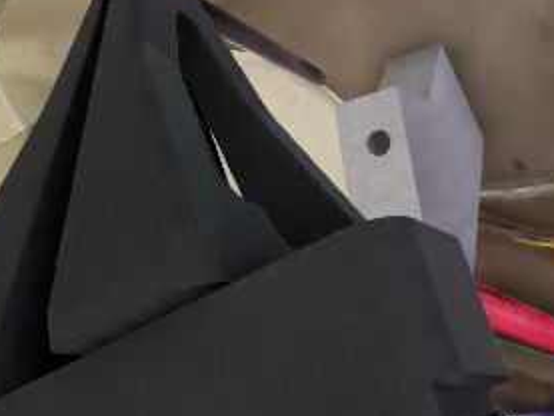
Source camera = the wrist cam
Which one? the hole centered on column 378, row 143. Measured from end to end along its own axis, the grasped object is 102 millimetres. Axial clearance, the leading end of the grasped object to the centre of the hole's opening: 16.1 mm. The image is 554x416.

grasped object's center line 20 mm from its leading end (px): x=283, y=59
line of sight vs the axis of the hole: 28°
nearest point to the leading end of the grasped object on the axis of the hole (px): x=350, y=131
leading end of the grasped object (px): x=322, y=79
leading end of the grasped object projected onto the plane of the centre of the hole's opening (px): x=350, y=93

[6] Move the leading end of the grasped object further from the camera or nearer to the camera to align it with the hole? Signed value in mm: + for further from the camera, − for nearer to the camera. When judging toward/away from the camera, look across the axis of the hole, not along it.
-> -13.7
